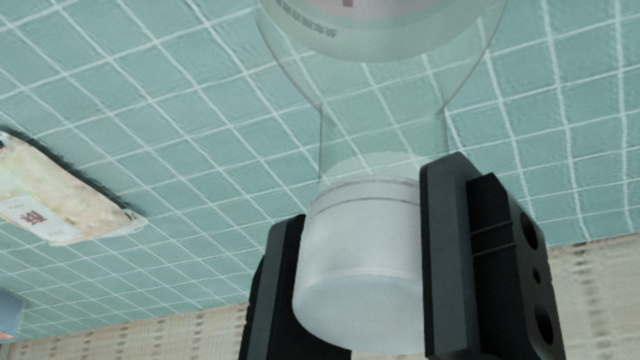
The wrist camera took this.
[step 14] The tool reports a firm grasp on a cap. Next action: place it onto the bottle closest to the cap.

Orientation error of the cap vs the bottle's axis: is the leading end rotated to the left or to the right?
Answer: Right

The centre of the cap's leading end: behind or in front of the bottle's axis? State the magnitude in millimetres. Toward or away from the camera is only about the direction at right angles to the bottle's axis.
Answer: Behind, 6 mm

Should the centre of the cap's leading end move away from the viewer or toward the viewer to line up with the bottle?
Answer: Toward

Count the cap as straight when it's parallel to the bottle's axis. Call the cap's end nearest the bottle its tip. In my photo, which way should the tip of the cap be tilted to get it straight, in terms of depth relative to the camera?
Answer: Toward the camera

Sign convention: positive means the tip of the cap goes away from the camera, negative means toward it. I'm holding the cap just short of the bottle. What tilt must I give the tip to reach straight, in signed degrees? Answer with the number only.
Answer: -6.5
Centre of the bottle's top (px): (384, 190)
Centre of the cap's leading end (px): (383, 223)
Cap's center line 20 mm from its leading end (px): (377, 315)
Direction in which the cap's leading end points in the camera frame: [0.12, -0.77, 0.63]
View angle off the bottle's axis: 57.7°
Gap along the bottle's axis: 4 mm
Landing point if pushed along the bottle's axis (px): (382, 205)
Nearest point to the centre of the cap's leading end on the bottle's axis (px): (385, 209)
